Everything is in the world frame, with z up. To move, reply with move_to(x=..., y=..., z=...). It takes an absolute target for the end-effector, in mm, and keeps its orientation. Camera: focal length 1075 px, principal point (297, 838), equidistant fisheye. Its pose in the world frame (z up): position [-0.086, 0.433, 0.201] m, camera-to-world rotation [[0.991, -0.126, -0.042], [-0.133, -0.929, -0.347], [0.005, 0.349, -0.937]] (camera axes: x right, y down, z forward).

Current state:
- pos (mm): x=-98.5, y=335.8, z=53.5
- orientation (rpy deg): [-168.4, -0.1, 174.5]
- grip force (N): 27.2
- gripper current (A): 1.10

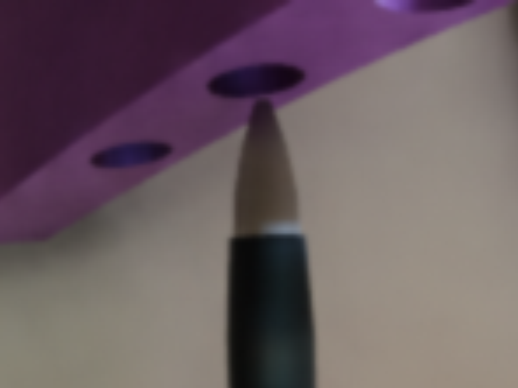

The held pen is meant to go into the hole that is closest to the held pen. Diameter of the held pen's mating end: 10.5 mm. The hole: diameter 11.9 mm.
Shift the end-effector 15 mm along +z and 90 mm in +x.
move_to(x=-8.5, y=335.8, z=68.5)
